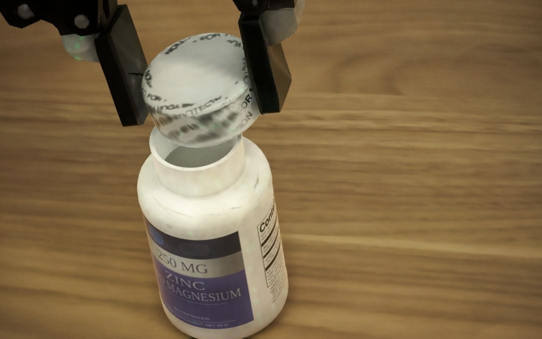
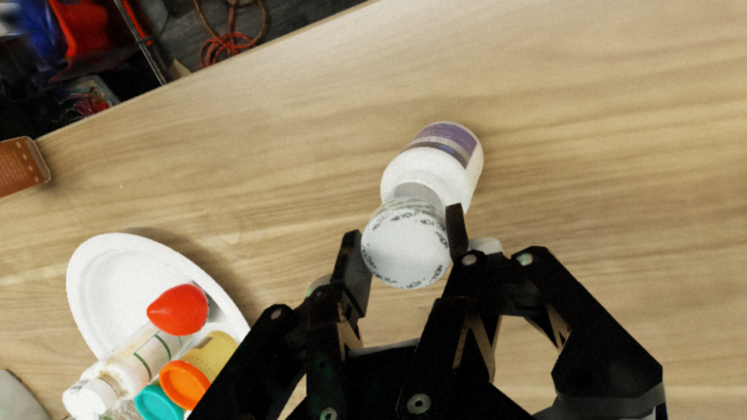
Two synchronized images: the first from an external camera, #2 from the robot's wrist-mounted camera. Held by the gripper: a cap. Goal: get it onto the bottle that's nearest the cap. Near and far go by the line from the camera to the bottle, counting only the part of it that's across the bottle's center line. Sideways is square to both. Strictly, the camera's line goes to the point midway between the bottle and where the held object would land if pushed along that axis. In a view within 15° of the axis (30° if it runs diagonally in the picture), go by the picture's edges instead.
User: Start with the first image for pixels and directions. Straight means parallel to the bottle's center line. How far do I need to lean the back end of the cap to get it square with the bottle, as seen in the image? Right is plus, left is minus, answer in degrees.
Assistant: 9°
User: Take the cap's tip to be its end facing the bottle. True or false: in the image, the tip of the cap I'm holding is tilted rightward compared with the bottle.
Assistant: True
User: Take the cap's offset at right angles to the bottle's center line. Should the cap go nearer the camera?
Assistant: Yes
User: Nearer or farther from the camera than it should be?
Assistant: farther
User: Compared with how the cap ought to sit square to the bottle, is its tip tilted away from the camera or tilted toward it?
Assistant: Toward it
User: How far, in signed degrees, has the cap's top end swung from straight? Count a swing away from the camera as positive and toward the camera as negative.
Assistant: +3°
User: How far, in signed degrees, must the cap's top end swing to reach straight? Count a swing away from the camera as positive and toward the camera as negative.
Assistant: -3°
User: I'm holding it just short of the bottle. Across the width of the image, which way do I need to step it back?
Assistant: To the left.
